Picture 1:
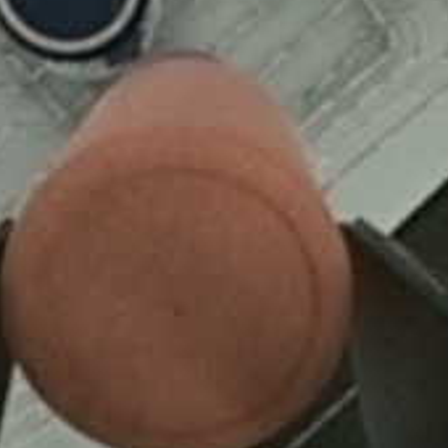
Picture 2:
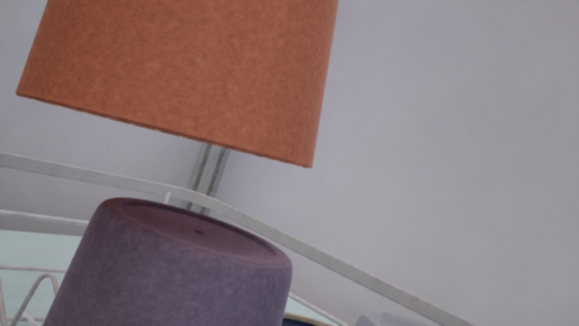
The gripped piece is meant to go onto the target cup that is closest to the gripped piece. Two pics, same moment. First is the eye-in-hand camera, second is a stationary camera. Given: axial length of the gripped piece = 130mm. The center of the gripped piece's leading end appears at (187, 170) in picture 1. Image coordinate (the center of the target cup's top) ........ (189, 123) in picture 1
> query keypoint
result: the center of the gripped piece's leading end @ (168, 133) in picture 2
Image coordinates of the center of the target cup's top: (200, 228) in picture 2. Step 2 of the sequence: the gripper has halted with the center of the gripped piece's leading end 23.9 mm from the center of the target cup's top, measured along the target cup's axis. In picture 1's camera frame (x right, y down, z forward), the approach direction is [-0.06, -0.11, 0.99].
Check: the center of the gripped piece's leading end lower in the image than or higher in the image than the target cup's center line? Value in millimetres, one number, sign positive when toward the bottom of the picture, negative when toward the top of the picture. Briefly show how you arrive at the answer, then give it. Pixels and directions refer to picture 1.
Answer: Leading end at (187, 170), target cup at (189, 123)
Gap along the axis ≈ 23.9 mm
Pushed straight on, it lands at (185, 164)
Its miss has a component of 40.7 px toward the bottom of the picture
Scale that way ≈ 2.32 px/mm
Offset = 40.7 / 2.32 = 17.5 mm
Answer: 17.5
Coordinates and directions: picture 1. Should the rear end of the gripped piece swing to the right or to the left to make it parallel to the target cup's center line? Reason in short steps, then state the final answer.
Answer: Leading end at (187, 170)
50 mm back along its center line: (185, 201)
If it were straight, that would be at (195, 189)
The difference has a component of 10.9 px to the left
At about 3.21 px/mm, that's 10.9 / 3.21 = 3.4 mm
Its rear end leans asin(3.4 / 50) = 4° that way, so its leading end points to the right
Answer: right
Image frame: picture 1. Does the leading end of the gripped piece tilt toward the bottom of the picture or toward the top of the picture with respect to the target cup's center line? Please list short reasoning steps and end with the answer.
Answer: Leading end at (187, 170)
50 mm back along its center line: (185, 201)
If it were straight, that would be at (195, 189)
The difference has a component of 12.0 px toward the bottom of the picture
At about 3.18 px/mm, that's 12.0 / 3.18 = 3.8 mm
Its rear end leans asin(3.8 / 50) = 4° that way, so its leading end points toward the top of the picture
Answer: up
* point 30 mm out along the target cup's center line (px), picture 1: (193, 126)
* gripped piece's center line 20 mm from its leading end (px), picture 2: (185, 68)
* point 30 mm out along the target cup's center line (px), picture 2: (232, 133)
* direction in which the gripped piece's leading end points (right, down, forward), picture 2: [-0.24, 0.97, 0.00]
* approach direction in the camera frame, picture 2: [-0.32, 0.94, 0.05]
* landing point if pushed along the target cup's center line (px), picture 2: (143, 209)
